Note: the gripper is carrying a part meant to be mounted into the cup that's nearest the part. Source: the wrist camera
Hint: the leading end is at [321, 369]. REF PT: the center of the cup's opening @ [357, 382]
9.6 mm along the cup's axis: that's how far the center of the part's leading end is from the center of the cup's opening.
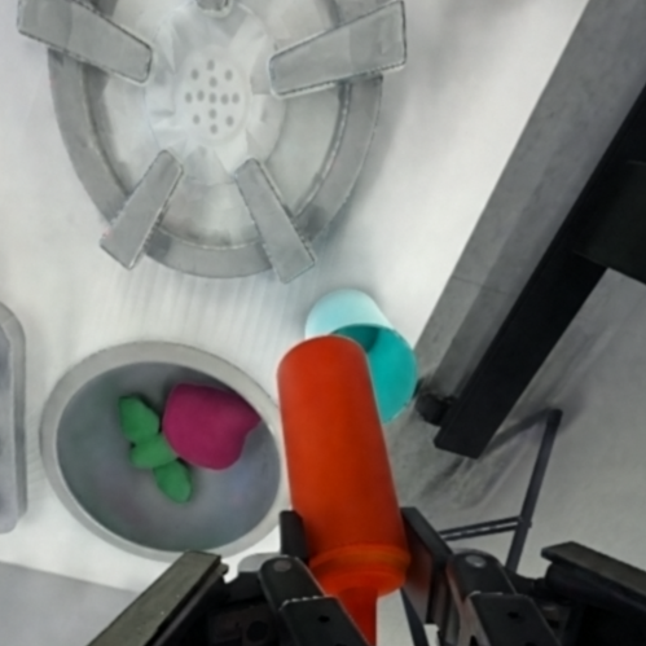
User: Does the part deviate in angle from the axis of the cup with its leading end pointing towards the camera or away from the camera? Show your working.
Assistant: If it were straight, the part would be seen about 23° from end-on
It's seen about 45° from end-on
Its back end leans 45 - 23 = 22° away from the camera, so its leading end points towards the camera
Answer: Towards

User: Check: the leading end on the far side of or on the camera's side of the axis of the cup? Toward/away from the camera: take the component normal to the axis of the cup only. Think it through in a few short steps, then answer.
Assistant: Leading end at [321, 369], cup at [357, 382]
Gap along the axis ≈ 9.6 mm
Pushed straight in, it lands at [319, 360]
Its miss has a component of 31.1 px towards the camera
Scale that way ≈ 2.3 px/mm
Offset = 31.1 / 2.3 = 13.5 mm
Answer: Camera's side
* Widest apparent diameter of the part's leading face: 93 px
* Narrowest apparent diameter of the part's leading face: 66 px
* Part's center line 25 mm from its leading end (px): [329, 419]
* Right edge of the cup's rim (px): [414, 367]
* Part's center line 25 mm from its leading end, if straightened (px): [325, 398]
